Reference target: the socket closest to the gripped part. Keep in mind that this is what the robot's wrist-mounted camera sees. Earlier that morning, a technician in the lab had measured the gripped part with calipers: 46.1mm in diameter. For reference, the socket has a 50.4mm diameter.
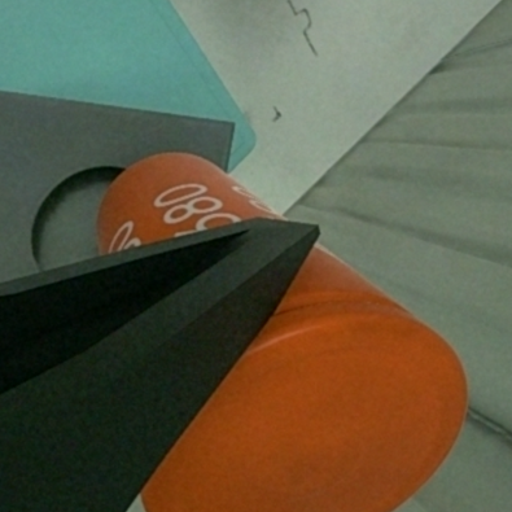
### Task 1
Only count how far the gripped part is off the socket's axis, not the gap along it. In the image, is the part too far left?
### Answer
No
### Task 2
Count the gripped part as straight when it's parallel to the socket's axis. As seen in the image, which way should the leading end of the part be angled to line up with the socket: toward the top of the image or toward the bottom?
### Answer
bottom
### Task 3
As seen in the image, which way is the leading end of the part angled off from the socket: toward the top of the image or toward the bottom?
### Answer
top
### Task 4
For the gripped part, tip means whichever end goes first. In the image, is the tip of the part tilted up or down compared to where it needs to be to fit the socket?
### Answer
up
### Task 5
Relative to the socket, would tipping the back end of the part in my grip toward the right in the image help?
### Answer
Yes
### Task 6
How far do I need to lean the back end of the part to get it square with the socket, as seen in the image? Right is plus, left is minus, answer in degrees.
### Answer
11.2°
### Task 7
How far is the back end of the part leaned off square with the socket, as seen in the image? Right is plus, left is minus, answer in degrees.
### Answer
-11.2°
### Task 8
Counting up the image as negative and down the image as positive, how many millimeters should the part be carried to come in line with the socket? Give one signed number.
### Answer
+9 mm
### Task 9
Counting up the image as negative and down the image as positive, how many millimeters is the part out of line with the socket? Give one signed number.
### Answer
-9 mm
